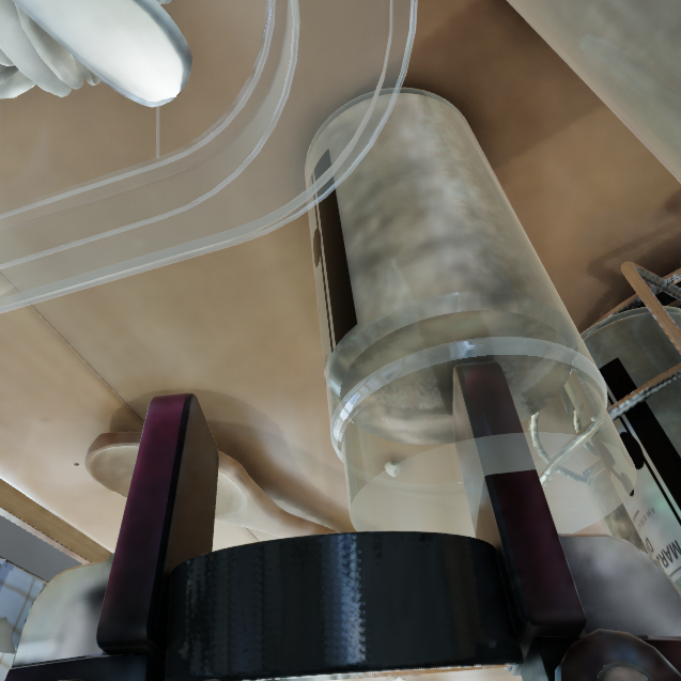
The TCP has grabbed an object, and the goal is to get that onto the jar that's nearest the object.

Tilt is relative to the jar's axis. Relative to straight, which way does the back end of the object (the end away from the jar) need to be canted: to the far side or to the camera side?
Camera side
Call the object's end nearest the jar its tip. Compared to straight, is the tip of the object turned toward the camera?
Yes
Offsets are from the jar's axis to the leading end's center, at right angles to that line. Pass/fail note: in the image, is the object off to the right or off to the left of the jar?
Off to the left
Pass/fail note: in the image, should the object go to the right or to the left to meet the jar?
To the right
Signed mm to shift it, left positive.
-23.0 mm
